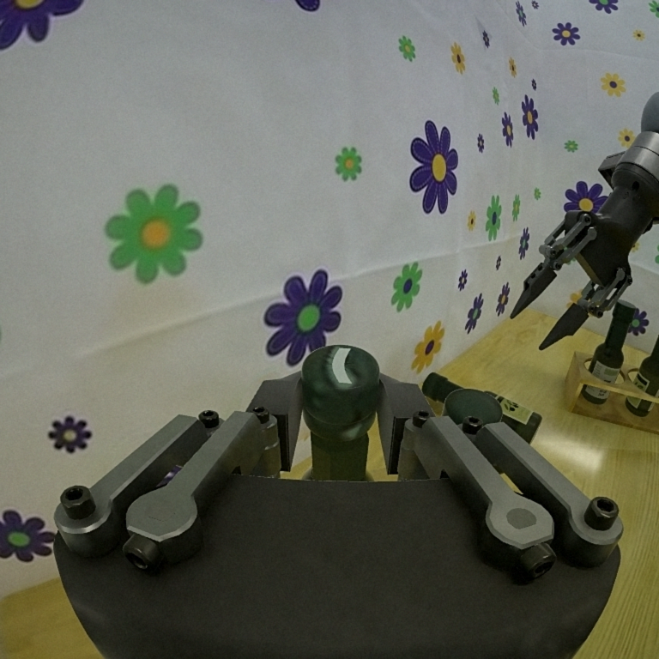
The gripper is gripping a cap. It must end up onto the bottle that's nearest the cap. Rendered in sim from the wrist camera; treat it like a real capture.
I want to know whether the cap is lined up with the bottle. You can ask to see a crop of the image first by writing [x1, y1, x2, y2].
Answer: [270, 320, 420, 470]
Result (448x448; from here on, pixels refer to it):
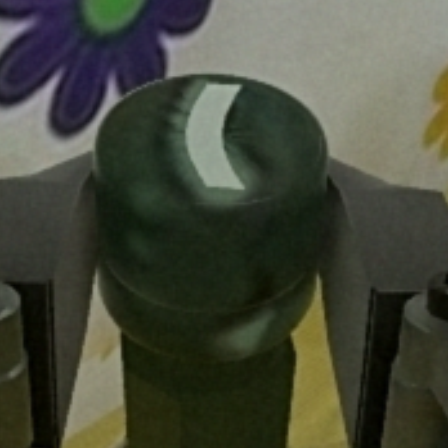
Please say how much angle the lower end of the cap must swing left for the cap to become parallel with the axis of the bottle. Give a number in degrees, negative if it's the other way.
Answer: -1
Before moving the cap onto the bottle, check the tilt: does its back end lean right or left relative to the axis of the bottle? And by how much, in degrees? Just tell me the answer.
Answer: 1° right
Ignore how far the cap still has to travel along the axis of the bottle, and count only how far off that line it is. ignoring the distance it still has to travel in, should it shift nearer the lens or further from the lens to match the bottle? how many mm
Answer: nearer the lens, 6 mm
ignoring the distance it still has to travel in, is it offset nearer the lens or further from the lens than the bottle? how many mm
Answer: further from the lens, 6 mm
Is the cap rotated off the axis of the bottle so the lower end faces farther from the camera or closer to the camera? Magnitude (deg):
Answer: 5° farther
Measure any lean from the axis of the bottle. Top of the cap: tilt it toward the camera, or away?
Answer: Away
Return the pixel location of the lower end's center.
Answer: (206, 286)
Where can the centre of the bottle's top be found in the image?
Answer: (206, 337)
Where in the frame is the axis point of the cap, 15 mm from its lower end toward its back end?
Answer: (209, 211)
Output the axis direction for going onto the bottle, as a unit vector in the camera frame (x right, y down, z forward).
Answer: [0.00, 0.90, 0.44]
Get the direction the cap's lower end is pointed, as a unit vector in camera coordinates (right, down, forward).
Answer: [-0.01, 0.86, 0.51]
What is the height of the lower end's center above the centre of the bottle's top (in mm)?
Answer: 4
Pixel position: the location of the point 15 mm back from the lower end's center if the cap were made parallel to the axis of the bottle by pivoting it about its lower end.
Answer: (208, 205)
